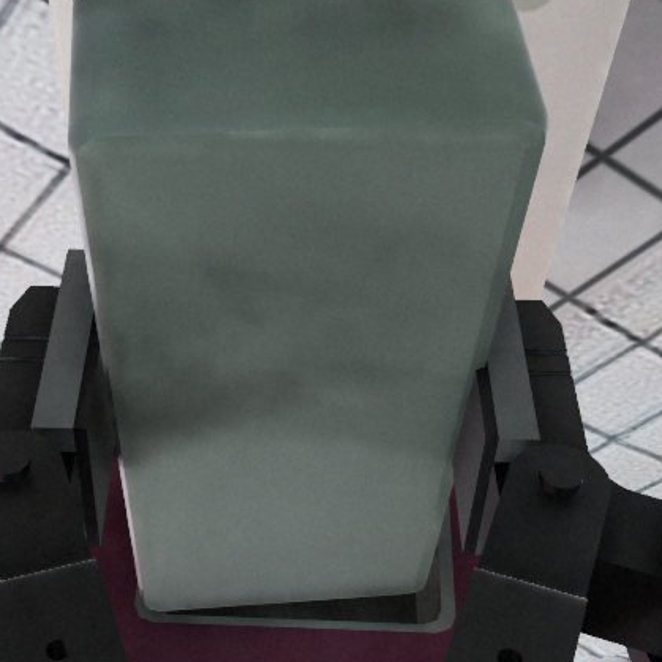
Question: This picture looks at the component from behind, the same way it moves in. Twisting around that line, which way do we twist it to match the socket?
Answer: Clockwise.
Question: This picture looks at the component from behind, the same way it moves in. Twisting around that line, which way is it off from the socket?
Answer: Counterclockwise.
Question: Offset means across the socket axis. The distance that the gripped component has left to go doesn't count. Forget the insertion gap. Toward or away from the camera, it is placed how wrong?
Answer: Too far away from the camera
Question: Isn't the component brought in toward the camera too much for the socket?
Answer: No
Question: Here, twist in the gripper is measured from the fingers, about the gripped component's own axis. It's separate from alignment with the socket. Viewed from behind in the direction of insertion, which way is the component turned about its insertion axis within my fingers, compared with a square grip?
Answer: Anticlockwise
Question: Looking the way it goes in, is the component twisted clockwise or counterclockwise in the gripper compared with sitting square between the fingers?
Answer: It's twisted counterclockwise in the gripper.
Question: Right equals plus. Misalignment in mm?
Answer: -3.4 mm
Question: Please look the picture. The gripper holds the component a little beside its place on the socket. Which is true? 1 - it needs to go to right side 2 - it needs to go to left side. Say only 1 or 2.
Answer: 1
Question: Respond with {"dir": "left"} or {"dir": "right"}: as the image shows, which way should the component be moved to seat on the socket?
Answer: {"dir": "right"}
